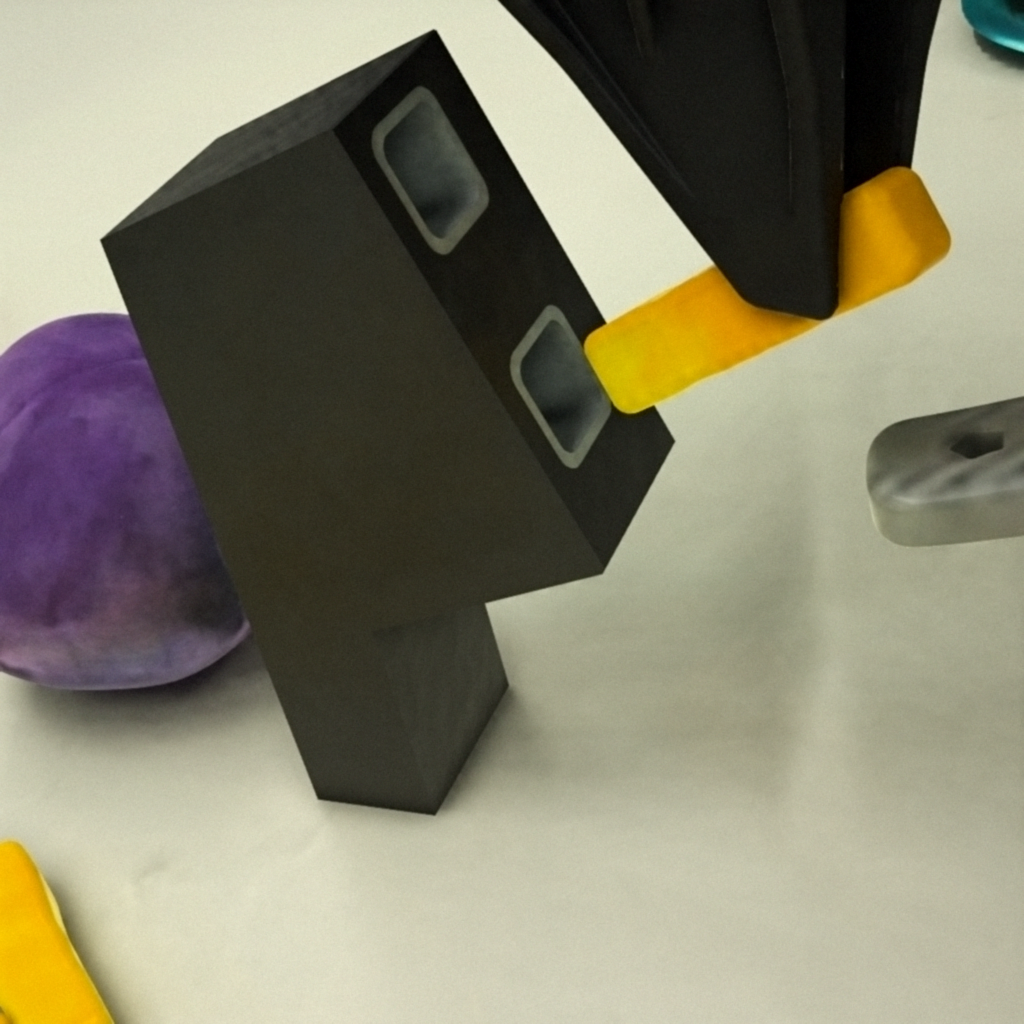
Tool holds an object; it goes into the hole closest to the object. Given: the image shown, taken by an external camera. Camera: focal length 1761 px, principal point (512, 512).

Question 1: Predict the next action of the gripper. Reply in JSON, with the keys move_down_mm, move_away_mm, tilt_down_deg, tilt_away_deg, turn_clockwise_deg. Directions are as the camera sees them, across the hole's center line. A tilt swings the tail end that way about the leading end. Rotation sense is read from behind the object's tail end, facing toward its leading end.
{"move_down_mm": -0.1, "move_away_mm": 0.5, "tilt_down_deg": 7, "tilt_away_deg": 11, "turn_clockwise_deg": -15}
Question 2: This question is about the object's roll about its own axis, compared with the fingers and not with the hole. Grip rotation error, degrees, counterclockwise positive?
+5°
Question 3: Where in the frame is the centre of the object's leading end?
(615, 369)
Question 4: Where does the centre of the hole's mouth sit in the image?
(562, 386)
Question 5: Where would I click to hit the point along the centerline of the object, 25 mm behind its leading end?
(745, 302)
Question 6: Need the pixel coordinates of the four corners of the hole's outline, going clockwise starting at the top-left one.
(554, 313), (606, 401), (569, 460), (514, 370)
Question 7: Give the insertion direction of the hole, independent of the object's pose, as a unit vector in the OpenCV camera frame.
[-0.78, 0.22, 0.58]
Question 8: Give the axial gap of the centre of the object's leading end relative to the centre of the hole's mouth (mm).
9.4
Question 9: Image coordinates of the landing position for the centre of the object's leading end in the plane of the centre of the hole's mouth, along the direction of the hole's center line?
(560, 387)
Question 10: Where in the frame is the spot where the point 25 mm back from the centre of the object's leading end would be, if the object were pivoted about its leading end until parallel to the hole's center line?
(773, 317)
